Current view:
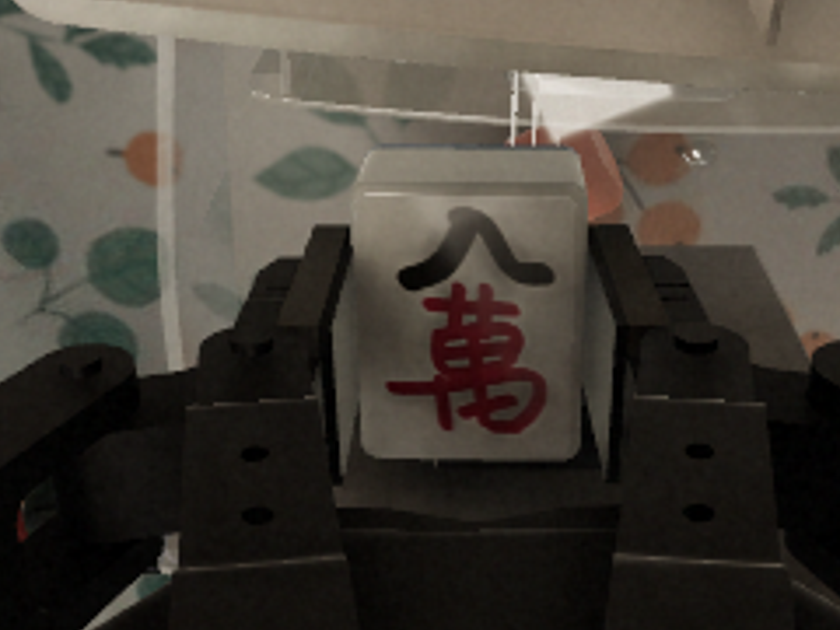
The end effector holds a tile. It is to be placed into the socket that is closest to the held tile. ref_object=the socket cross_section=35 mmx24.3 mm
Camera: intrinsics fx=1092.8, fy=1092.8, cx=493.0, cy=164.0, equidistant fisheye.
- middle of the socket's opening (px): [544, 423]
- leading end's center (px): [472, 427]
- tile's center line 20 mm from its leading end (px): [471, 311]
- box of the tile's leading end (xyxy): [362, 394, 578, 464]
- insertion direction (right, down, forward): [-0.03, 0.92, 0.40]
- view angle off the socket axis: 53°
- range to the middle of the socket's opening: 17.8 cm
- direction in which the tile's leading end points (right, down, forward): [0.00, 0.96, 0.28]
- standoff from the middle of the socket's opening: 3 mm
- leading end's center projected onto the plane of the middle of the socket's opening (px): [472, 440]

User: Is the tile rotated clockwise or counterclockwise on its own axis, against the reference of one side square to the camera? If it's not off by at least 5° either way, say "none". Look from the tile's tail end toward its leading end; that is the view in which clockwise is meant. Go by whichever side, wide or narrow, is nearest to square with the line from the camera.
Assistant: none

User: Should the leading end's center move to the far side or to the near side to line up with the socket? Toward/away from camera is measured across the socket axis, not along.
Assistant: far side

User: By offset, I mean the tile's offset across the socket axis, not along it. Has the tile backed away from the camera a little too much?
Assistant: No

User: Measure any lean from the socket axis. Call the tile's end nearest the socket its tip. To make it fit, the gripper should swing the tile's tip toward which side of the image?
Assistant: Left

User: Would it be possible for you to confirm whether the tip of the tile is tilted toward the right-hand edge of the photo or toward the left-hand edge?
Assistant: It is tilted toward the right-hand edge.

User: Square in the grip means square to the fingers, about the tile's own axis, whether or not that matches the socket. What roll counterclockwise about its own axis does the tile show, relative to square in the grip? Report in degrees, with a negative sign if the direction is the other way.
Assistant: -2

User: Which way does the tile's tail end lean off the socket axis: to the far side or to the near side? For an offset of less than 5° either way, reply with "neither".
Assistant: far side

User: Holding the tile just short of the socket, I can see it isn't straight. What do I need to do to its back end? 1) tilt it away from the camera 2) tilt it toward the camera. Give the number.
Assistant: 2
